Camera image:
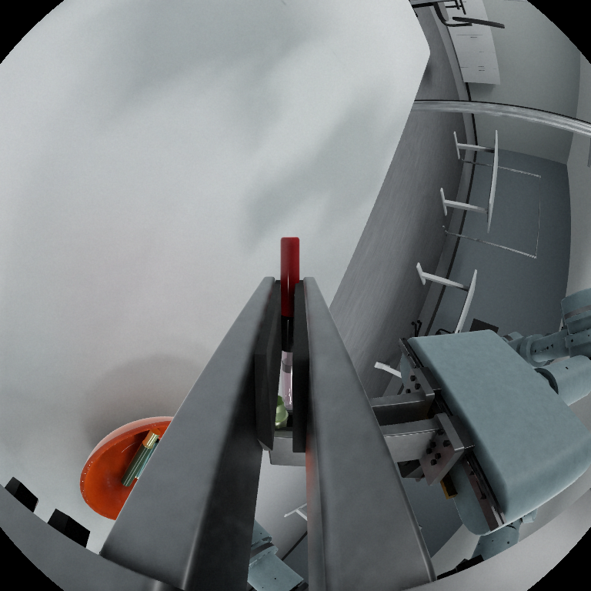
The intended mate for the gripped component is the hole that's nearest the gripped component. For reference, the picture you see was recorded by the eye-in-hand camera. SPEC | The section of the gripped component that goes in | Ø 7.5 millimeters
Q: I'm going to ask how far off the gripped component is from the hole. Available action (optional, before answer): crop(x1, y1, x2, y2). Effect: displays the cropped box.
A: crop(240, 360, 340, 460)
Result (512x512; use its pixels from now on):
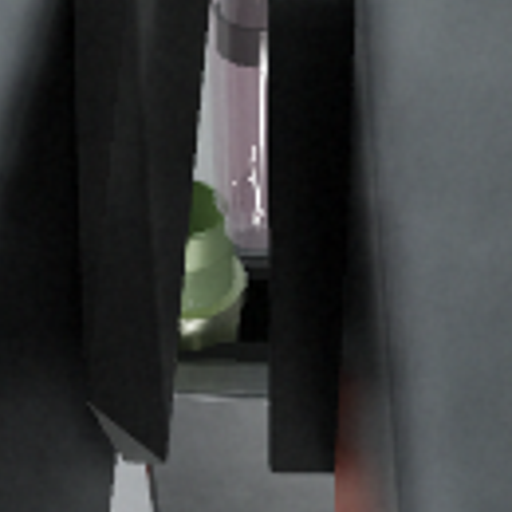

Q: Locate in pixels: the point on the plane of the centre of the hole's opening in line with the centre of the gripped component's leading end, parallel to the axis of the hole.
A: (257, 271)

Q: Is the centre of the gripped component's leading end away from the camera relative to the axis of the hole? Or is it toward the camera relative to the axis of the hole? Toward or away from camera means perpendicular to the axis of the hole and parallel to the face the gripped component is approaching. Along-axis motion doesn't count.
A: Toward

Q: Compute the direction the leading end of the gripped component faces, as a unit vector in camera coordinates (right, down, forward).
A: [0.00, 0.95, 0.31]

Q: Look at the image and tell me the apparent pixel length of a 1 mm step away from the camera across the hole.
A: 7.6

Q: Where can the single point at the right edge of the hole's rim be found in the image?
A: (223, 207)

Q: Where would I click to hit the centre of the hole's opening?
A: (184, 208)

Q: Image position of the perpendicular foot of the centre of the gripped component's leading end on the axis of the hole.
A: (182, 165)

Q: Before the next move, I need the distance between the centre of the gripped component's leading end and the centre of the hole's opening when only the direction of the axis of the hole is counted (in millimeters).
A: 5.8 mm

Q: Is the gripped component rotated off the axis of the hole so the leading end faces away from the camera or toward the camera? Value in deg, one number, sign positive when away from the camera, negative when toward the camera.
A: -5.3

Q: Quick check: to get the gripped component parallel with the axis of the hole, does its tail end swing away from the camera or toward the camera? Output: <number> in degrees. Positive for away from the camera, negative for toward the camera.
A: -5.3

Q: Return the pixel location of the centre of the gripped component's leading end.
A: (257, 228)

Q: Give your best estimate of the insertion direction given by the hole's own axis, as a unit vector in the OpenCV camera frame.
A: [-0.01, 0.92, 0.39]

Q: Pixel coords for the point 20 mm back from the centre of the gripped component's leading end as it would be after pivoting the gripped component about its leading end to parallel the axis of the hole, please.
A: (258, 54)
